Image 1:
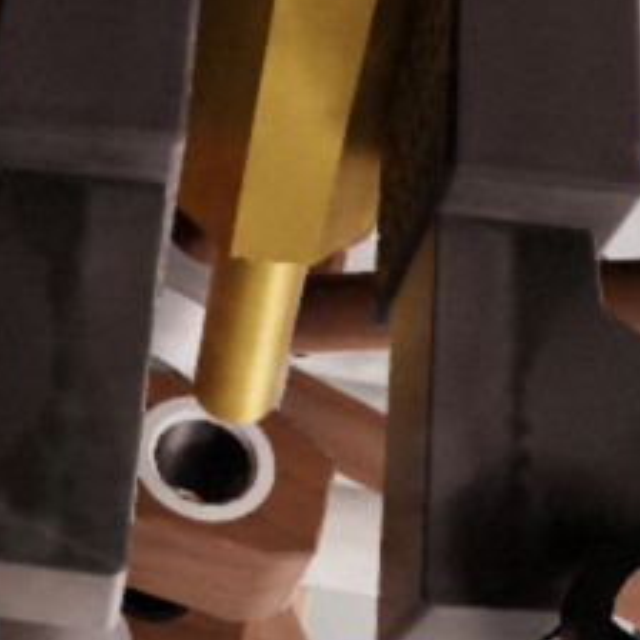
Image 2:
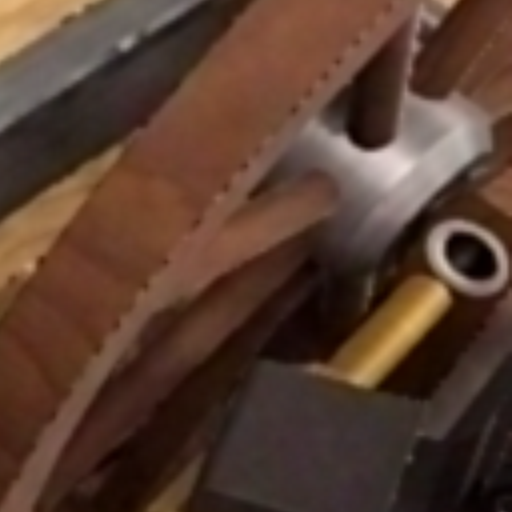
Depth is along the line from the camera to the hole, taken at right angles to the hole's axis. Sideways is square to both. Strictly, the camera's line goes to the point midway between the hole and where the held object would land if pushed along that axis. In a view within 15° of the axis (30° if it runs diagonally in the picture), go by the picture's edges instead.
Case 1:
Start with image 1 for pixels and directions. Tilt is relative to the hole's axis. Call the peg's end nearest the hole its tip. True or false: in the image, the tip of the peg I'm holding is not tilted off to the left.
True
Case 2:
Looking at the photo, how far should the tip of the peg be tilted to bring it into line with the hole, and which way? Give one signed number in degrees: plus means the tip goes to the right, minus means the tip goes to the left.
-6°
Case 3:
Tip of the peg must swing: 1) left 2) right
1
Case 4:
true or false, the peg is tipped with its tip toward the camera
false
